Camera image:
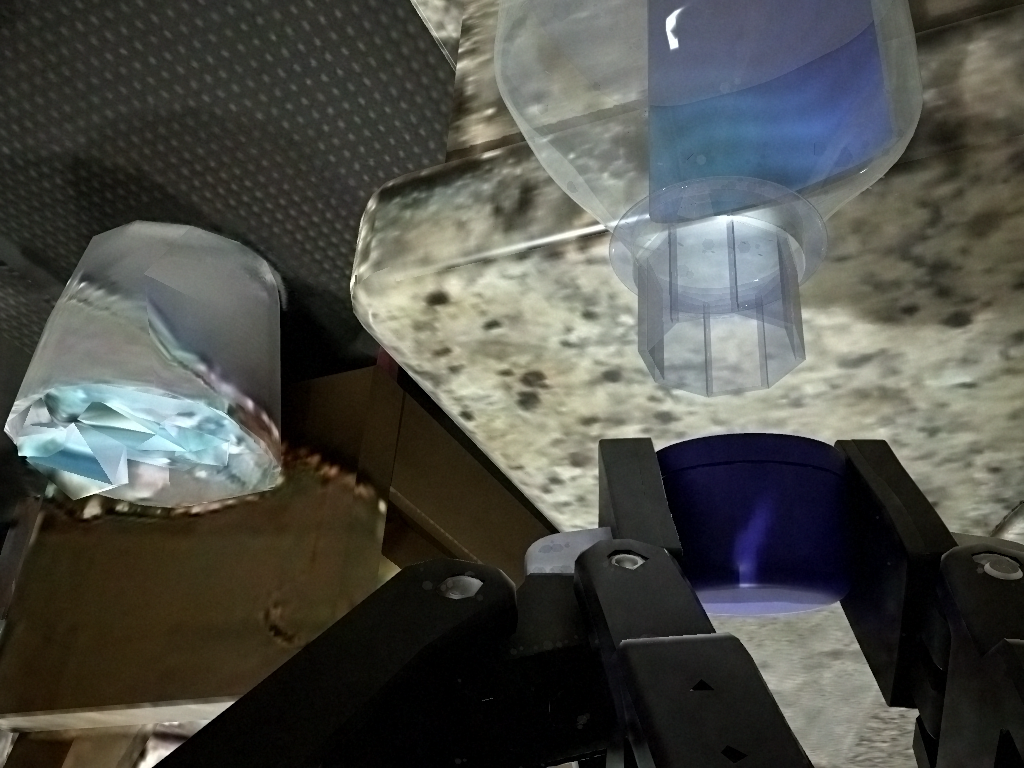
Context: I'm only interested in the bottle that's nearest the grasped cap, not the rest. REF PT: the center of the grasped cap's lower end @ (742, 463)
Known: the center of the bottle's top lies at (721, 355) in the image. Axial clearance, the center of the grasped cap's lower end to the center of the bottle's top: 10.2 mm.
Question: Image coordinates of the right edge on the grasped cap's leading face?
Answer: (844, 460)
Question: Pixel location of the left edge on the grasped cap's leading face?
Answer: (644, 466)
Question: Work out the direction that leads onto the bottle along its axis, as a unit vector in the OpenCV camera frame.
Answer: [0.06, -0.85, 0.52]
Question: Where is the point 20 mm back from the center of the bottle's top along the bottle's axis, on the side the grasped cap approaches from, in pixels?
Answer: (727, 480)
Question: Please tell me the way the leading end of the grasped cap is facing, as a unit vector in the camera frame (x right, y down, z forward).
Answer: [0.03, -0.93, 0.36]
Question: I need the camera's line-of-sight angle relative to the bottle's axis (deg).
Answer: 57.2
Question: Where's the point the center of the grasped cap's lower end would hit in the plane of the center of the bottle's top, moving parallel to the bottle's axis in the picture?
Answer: (739, 404)
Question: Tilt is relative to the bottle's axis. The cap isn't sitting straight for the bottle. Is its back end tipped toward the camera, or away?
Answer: Away
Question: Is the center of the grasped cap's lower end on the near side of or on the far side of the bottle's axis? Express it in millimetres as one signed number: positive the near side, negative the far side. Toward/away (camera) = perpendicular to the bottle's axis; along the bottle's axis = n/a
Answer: -14.3
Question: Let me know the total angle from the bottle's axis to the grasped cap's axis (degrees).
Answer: 10.3
